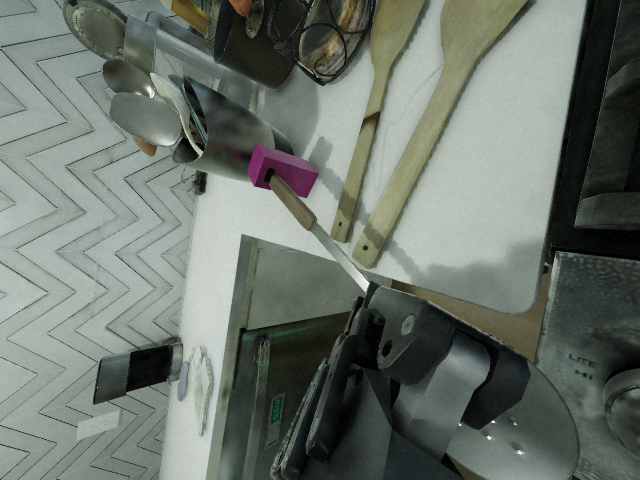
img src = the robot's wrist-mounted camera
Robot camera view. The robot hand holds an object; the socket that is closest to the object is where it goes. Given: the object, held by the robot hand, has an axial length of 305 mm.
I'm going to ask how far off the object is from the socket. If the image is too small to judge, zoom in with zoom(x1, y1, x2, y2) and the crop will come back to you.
zoom(240, 120, 340, 220)
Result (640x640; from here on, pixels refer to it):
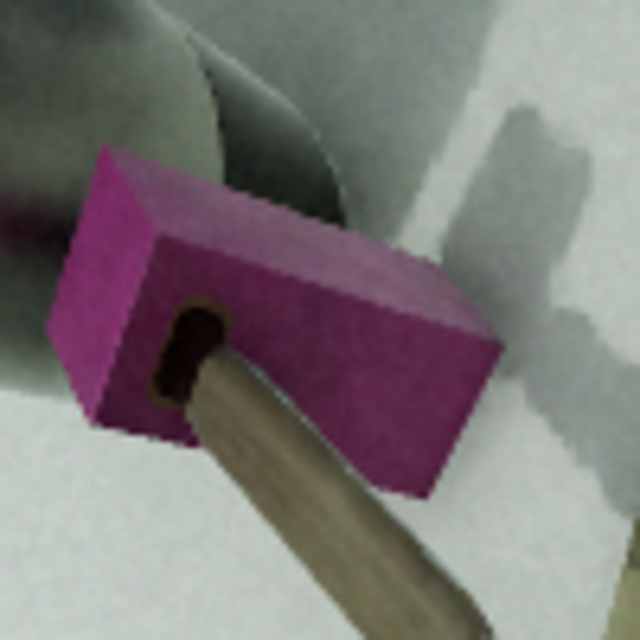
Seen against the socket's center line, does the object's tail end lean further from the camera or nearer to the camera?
Further
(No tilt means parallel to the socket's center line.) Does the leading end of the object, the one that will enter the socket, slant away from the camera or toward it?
toward
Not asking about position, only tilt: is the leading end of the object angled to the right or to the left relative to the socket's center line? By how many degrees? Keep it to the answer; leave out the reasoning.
8 degrees left
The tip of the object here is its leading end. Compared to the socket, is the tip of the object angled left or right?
Left.
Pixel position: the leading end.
[208, 382]
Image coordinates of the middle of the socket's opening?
[189, 355]
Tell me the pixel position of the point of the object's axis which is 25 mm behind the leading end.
[266, 446]
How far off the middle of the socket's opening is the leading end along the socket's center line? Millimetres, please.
4 mm
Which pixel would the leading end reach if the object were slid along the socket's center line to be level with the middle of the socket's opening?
[203, 373]
